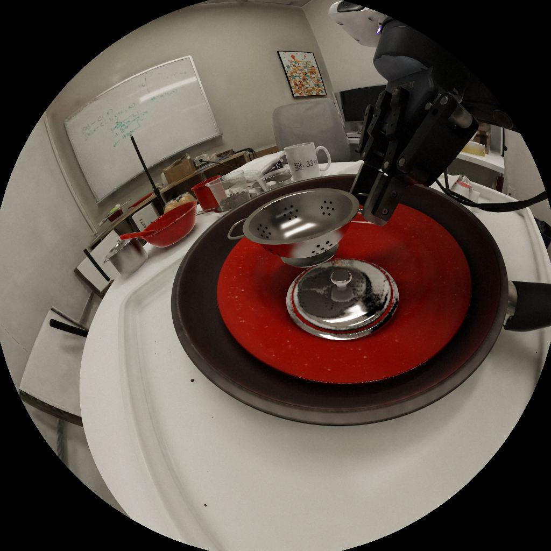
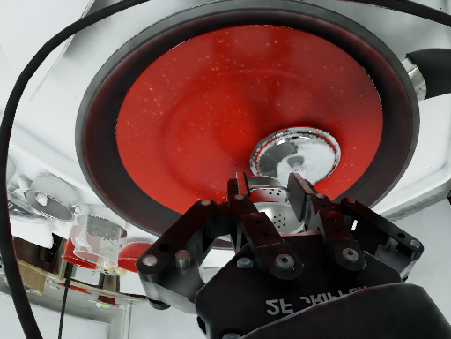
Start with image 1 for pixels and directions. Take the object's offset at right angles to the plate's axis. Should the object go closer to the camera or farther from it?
Farther

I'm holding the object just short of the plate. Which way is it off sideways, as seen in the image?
Left.

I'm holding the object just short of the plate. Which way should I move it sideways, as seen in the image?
Right.

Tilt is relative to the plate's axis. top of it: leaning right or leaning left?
left
